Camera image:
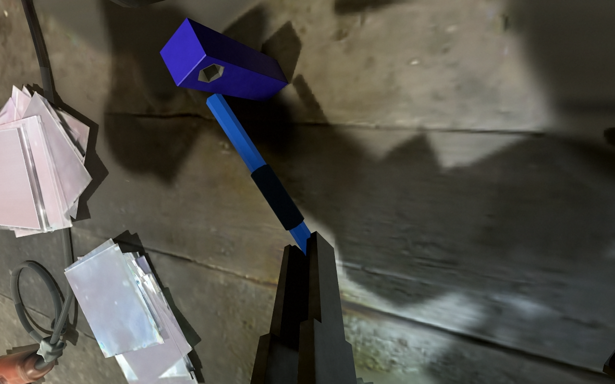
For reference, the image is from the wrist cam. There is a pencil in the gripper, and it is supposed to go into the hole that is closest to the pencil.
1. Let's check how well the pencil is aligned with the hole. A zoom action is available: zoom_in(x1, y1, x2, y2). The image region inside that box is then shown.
zoom_in(160, 60, 280, 180)
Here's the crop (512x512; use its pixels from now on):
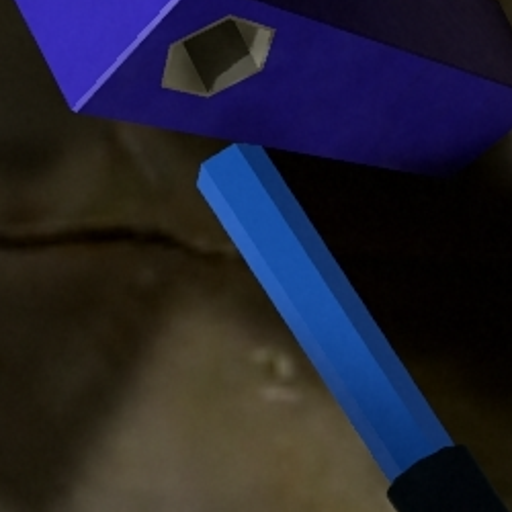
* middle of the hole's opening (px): (218, 58)
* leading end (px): (228, 165)
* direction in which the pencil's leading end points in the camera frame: [-0.54, -0.84, -0.04]
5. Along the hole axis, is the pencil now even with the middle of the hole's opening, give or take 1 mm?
no
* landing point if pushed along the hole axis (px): (178, 65)
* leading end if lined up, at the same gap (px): (268, 155)
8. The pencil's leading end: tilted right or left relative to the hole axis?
left
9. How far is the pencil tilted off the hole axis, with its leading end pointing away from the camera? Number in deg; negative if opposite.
-1
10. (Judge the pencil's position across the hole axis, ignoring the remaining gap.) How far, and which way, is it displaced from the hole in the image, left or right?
4.9 mm left
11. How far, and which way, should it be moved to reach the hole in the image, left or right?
4.9 mm right
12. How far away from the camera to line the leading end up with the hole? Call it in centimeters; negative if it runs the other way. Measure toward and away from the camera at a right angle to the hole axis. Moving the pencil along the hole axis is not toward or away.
0.17
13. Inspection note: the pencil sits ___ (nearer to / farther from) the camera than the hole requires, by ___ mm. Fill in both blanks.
Nearer to, 1.7 mm
